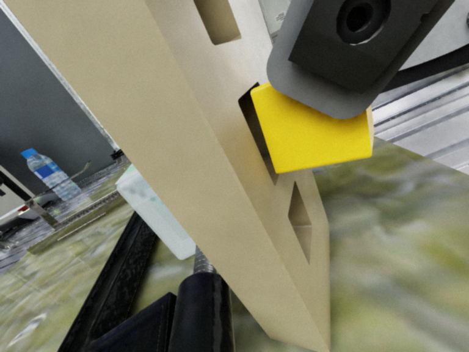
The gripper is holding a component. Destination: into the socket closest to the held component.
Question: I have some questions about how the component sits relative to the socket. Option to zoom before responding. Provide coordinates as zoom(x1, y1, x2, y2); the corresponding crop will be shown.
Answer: zoom(140, 0, 350, 210)
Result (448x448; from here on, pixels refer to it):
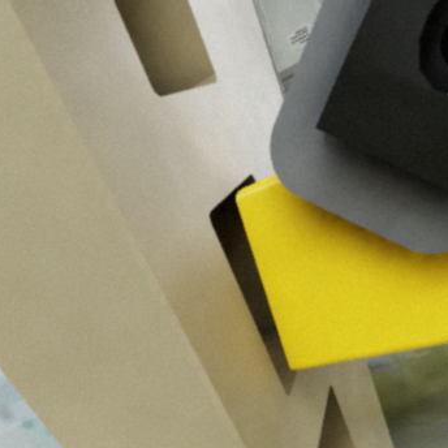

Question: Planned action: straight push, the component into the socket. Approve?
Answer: No. Roll the component 8 degrees counterclockwise, as seen from its tail end. Then slide it straight in.

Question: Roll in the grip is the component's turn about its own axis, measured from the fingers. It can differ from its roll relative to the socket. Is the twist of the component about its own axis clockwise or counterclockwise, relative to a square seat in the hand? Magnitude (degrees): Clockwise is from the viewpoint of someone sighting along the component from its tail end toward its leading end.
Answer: clockwise, 5 degrees

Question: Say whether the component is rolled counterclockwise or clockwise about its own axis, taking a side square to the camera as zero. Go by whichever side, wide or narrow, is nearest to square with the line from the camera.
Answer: counterclockwise

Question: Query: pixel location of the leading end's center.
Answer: (280, 271)

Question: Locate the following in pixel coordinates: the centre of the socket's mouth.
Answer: (270, 283)

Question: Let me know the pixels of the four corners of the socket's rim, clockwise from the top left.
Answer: (207, 214), (252, 172), (310, 328), (288, 399)

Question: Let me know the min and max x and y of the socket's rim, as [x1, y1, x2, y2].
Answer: [207, 172, 310, 399]

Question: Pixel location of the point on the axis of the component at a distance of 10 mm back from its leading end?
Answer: (351, 251)

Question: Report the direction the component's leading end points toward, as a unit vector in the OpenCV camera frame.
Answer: [-0.85, 0.15, 0.50]

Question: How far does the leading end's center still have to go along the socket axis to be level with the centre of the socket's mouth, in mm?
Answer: 2.4 mm

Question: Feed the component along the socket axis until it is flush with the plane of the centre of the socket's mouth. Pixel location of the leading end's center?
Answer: (265, 276)

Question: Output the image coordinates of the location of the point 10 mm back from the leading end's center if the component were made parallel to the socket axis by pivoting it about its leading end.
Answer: (350, 249)
